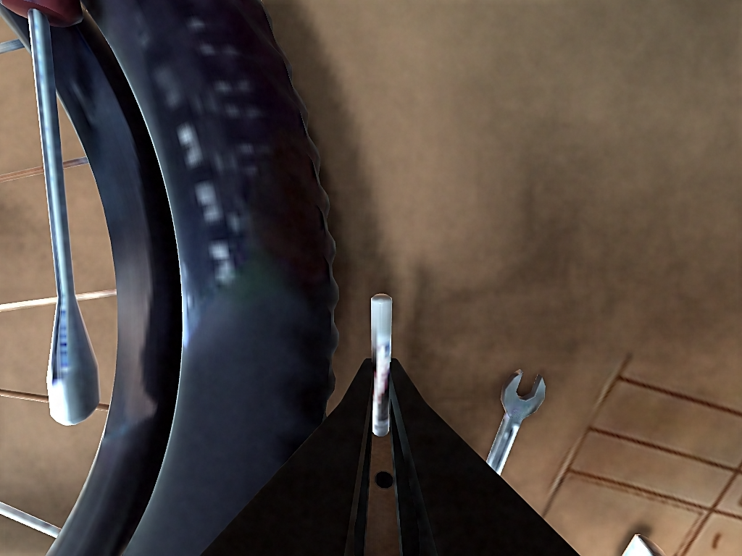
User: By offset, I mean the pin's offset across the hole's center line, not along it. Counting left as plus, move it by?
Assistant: -3.3 mm
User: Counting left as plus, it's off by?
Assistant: 3.3 mm
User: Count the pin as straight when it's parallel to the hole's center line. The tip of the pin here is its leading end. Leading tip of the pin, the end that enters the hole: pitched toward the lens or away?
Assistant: Away
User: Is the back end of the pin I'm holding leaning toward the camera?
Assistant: Yes.
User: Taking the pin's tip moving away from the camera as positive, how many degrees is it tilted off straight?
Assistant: 12°
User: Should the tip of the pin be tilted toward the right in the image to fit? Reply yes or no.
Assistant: no
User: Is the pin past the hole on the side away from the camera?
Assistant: Yes
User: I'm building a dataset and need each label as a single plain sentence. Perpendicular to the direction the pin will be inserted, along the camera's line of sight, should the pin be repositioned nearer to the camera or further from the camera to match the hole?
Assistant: It should be repositioned nearer to the camera.
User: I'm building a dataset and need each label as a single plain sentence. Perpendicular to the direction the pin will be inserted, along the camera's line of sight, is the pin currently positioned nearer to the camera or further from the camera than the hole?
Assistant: It is positioned further from the camera.
